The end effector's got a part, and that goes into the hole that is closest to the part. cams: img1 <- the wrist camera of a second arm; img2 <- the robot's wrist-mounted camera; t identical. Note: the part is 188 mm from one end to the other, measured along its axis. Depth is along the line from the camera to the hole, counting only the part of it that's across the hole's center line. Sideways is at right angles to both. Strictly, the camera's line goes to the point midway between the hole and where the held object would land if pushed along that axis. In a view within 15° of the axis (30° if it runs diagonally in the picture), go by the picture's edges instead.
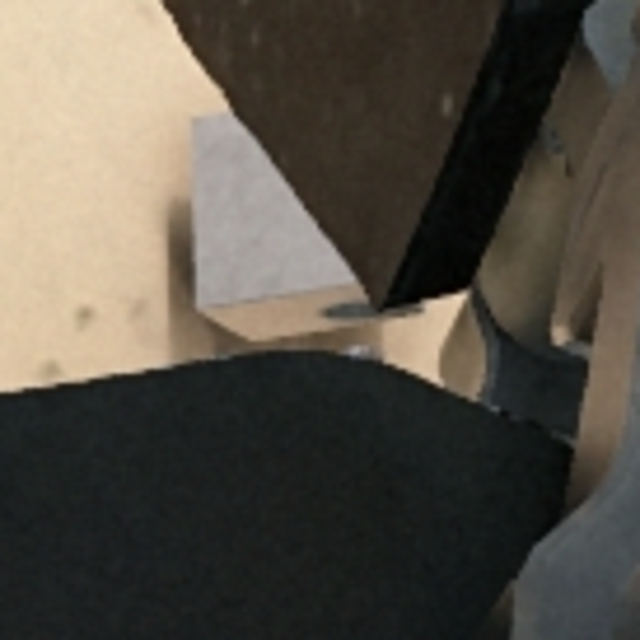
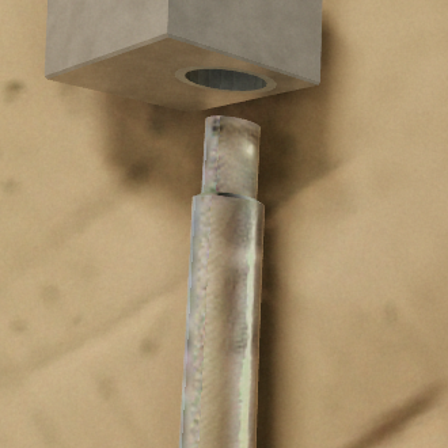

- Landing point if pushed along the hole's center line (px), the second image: (234, 80)
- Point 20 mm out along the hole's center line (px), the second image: (223, 177)
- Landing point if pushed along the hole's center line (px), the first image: (362, 311)
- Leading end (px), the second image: (233, 122)
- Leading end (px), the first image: (364, 351)
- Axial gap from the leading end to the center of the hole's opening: 8.6 mm
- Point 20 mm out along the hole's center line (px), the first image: (358, 405)
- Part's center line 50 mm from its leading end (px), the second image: (221, 369)

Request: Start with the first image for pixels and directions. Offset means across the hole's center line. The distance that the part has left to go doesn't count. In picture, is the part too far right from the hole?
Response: Yes

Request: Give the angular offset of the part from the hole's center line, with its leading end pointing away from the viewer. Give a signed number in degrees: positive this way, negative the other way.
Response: 1

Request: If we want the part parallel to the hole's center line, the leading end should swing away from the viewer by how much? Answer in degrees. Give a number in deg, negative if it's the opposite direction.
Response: -1
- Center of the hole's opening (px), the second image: (226, 80)
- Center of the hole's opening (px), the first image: (356, 311)
